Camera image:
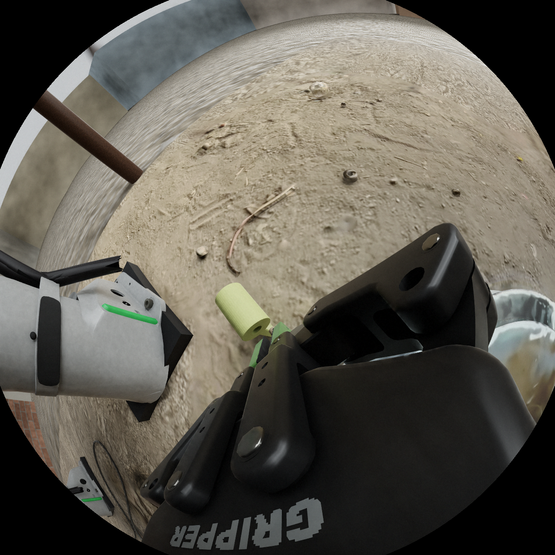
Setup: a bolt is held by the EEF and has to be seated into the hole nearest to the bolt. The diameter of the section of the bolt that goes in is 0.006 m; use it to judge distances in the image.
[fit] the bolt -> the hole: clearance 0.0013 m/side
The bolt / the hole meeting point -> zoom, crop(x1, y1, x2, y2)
crop(230, 270, 330, 370)
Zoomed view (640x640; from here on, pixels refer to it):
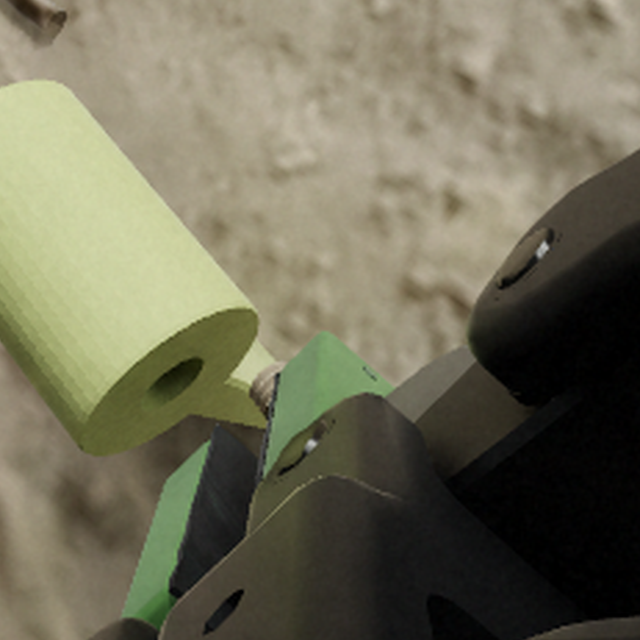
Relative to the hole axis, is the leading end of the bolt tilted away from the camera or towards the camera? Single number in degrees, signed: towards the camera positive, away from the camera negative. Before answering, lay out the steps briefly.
Leading end at (270, 377)
10 mm back along its center line: (322, 447)
If it were straight, that would be at (331, 447)
The difference has a component of 4.2 px towards the camera
At about 2.19 px/mm, that's 4.2 / 2.19 = 1.9 mm
Its tail end leans asin(1.9 / 10) = 11° that way, so its leading end points away from the camera
=> -11
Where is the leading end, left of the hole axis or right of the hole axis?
right
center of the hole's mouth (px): (172, 384)
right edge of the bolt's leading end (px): (293, 360)
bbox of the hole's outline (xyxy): [140, 357, 203, 410]
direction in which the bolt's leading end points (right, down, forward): [-0.54, -0.58, 0.61]
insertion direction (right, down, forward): [-0.63, -0.64, 0.44]
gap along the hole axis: 7.4 mm
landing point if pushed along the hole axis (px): (227, 326)
